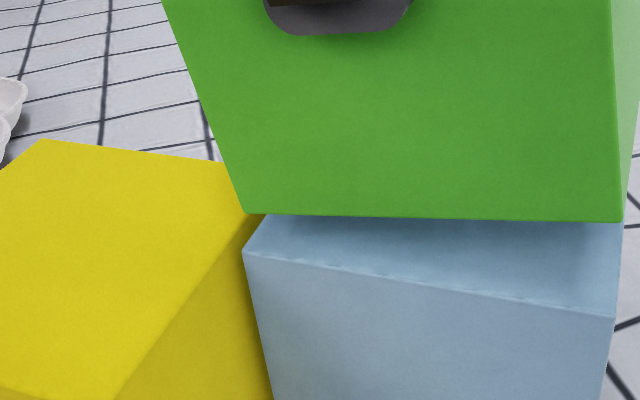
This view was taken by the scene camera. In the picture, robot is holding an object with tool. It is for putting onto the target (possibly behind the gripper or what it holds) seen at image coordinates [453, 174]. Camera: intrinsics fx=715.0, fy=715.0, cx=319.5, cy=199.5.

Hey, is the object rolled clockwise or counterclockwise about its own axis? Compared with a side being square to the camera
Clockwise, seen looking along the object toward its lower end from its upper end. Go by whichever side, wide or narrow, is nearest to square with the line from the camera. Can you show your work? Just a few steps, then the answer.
Across its lower end, its midline runs from (312, 126) to (639, 112)
Square to the camera, that would run from (299, 152) to (632, 85)
So it's rolled about 19° clockwise
So: Clockwise
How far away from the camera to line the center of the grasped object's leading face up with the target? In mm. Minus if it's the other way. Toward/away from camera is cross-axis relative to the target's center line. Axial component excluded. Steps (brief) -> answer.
Lower end at (458, 120), target at (453, 174)
Gap along the axis ≈ 11.4 mm
Pushed straight on, it lands at (457, 165)
Its miss has a component of 9.5 px away from the camera
Scale that way ≈ 2.55 px/mm
Offset = 9.5 / 2.55 = 3.7 mm
So: -3.7
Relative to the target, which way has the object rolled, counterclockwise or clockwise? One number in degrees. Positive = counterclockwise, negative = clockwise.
-1
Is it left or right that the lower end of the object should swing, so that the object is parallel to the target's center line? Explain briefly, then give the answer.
Lower end at (458, 120)
20 mm back along its center line: (442, 31)
If it were straight, that would be at (459, 31)
The difference has a component of 17.4 px left
At about 5.17 px/mm, that's 17.4 / 5.17 = 3.4 mm
Its upper end leans asin(3.4 / 20) = 10° that way, so its lower end points right
So: Left
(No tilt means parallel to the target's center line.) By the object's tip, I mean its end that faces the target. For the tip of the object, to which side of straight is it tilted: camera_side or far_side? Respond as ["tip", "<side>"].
["tip", "camera_side"]
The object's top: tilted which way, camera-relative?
Away from the camera.
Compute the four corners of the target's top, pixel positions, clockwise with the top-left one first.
(353, 86), (635, 111), (618, 319), (237, 249)
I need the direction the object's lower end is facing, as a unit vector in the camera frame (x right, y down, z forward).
[0.26, 0.82, 0.51]
